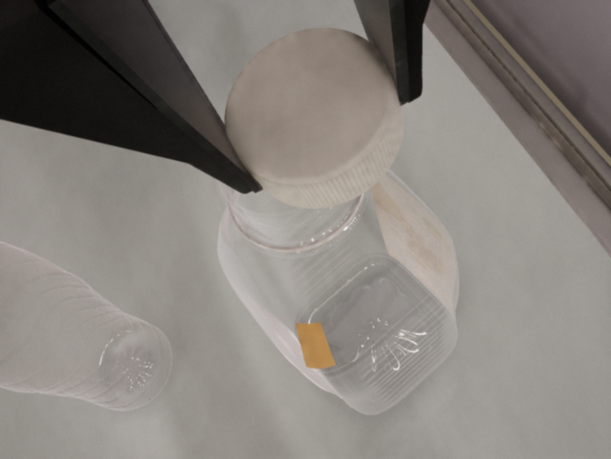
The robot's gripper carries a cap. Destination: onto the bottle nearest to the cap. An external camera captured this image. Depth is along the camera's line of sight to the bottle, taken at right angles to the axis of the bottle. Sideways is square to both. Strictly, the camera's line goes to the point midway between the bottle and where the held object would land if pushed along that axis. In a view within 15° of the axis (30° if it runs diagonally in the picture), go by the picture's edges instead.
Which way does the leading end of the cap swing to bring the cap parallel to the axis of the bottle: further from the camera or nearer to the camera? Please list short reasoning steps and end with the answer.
Leading end at x=321, y=132
10 mm back along its center line: x=311, y=113
If it were straight, that would be at x=312, y=109
The difference has a component of 2.6 px nearer to the camera
At about 3.21 px/mm, that's 2.6 / 3.21 = 0.8 mm
Its rear end leans asin(0.8 / 10) = 5° that way, so its leading end points further from the camera
Final answer: nearer
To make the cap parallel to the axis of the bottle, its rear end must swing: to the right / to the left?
right
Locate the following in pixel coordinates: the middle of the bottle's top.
x=278, y=156
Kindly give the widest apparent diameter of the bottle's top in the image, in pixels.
136
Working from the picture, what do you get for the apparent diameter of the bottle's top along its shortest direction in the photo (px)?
109
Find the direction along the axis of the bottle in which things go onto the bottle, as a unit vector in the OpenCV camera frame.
[0.24, 0.40, 0.88]
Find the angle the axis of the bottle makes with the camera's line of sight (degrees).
36
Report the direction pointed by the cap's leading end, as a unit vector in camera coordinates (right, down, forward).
[0.29, 0.30, 0.91]
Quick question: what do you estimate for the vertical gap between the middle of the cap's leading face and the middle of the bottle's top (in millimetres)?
4.8
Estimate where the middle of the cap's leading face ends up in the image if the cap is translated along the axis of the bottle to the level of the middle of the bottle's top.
x=325, y=142
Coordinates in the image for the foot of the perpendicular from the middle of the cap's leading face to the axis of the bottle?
x=273, y=147
